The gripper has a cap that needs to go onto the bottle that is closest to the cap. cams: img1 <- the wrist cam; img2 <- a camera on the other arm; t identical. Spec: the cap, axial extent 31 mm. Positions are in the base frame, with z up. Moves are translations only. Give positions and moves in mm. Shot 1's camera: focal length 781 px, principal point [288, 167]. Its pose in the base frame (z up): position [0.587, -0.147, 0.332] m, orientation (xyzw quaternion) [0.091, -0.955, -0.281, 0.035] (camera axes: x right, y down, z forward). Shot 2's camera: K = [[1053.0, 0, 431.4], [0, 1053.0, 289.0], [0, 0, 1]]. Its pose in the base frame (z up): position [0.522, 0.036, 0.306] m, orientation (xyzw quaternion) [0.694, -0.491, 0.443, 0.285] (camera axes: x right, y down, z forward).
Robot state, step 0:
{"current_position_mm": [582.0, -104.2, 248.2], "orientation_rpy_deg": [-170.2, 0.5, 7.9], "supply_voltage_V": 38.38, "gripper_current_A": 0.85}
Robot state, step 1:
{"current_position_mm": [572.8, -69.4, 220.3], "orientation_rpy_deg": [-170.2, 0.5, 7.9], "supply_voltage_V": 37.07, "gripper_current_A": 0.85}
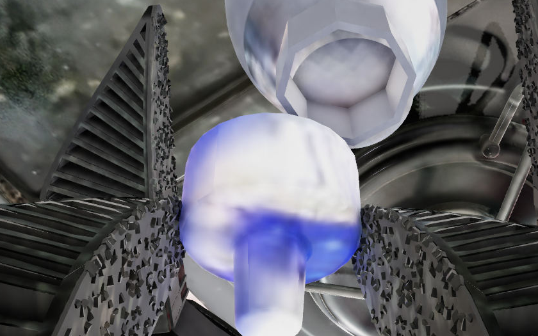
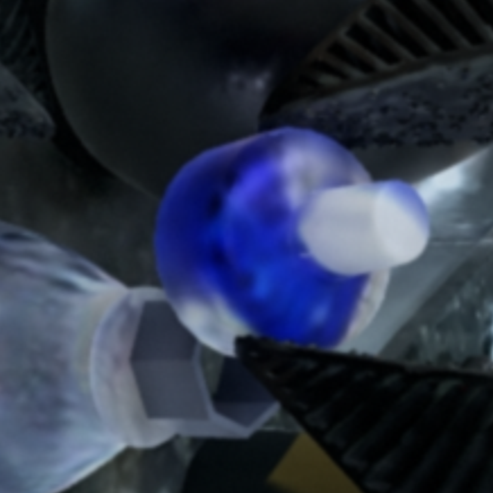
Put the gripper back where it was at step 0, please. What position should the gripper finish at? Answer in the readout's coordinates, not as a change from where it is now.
[582.0, -104.2, 248.2]
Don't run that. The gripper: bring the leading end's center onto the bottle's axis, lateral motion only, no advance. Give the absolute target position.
[562.4, -84.2, 220.3]
